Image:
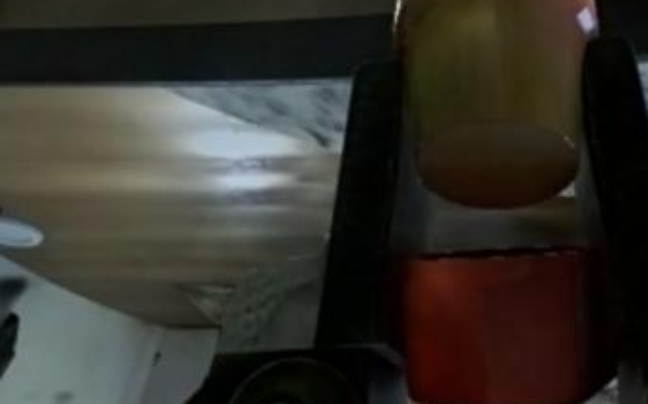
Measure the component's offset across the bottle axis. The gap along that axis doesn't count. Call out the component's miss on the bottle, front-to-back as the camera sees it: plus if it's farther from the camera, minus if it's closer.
+6.7 mm
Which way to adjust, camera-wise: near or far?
Near.
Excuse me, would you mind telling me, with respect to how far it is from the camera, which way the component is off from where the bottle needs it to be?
Too far from the camera
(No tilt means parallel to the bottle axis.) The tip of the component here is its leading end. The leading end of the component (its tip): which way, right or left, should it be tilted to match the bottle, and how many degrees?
Right, 2.7°
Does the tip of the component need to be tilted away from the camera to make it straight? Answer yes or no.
yes
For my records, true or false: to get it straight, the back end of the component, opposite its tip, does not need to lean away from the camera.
True
